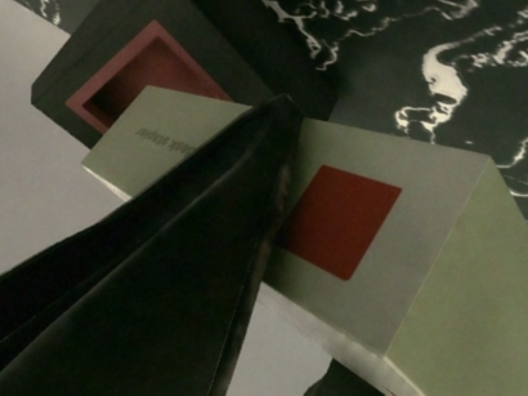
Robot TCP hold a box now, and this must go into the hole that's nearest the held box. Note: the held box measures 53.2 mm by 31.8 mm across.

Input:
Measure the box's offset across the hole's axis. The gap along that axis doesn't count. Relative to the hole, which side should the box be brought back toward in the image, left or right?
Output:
Right
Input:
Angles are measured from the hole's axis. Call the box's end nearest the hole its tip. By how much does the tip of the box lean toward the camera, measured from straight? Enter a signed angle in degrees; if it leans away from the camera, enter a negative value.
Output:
-9°
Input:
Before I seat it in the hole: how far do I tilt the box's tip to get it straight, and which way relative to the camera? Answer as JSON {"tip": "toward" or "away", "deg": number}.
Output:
{"tip": "toward", "deg": 9}
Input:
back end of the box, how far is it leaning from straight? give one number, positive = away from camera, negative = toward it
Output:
-9°
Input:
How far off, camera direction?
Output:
4 mm too far from the camera.
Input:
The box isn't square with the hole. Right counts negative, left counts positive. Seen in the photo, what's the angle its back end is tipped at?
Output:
-21°
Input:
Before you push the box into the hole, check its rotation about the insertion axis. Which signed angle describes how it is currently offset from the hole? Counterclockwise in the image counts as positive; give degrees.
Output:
-3°
